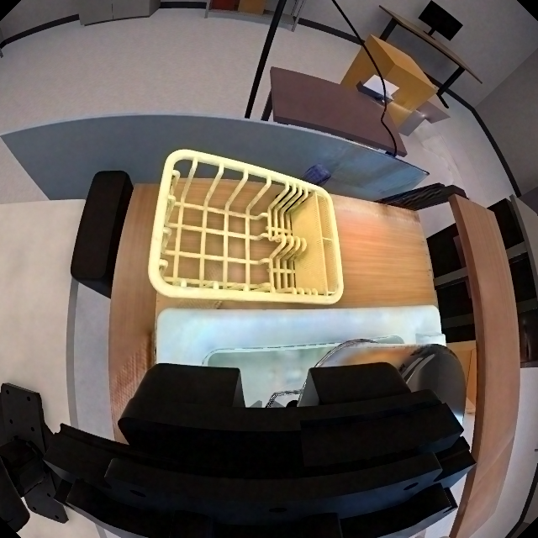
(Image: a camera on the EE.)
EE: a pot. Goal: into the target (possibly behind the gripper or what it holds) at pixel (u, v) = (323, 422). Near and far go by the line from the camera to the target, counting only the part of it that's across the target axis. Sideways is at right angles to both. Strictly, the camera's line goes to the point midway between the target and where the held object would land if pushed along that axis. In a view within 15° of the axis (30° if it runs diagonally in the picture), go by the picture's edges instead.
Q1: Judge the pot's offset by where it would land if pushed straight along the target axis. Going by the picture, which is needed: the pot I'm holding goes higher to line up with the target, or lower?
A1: lower
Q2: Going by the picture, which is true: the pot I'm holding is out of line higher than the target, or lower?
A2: higher
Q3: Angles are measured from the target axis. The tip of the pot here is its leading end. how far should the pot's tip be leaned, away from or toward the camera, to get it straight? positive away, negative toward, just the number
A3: +7.1°
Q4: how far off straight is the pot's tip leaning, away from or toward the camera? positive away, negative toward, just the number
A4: -7.1°
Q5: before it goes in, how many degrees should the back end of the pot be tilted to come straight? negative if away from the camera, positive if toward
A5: +7.1°
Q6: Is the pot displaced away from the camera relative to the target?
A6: Yes
